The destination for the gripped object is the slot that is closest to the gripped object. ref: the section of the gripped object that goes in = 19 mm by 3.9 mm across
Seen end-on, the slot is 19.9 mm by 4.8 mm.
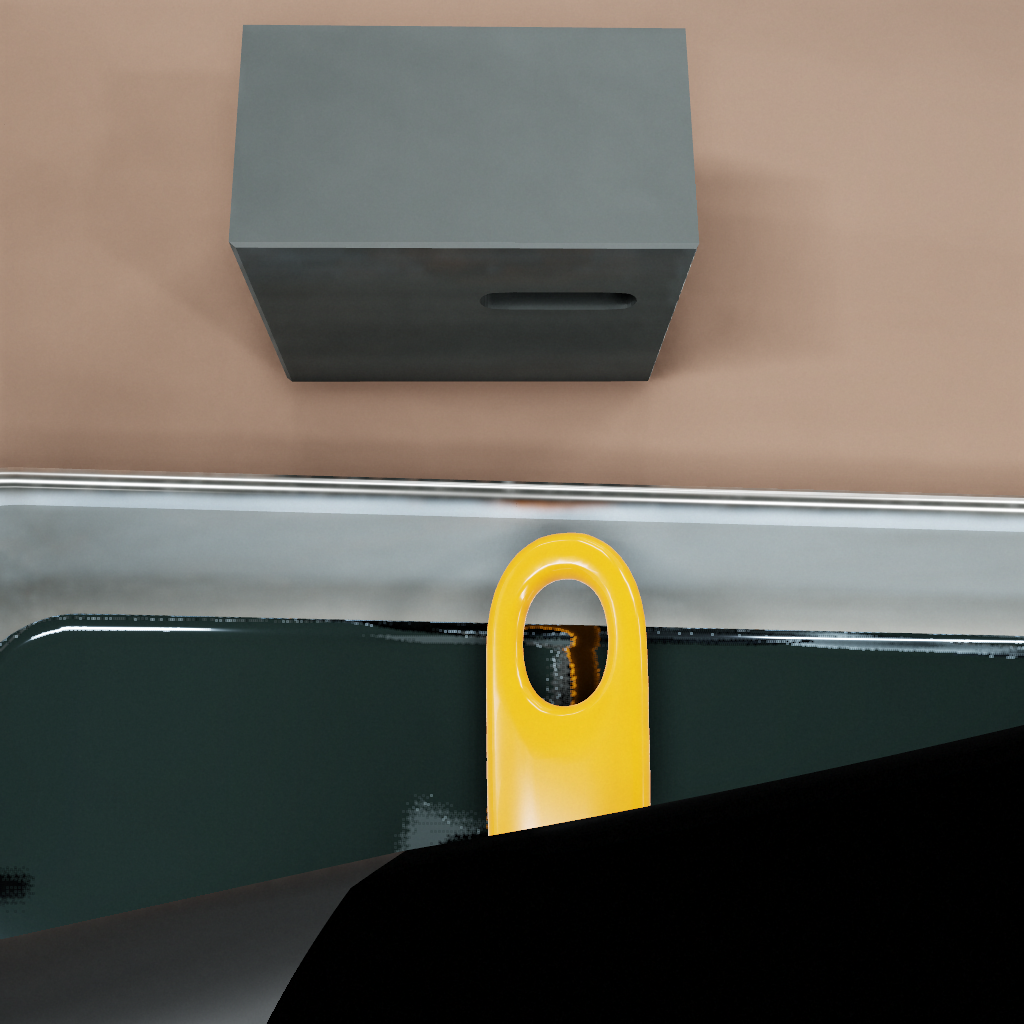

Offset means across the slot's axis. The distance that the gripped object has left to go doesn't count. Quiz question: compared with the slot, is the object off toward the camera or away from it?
Toward it
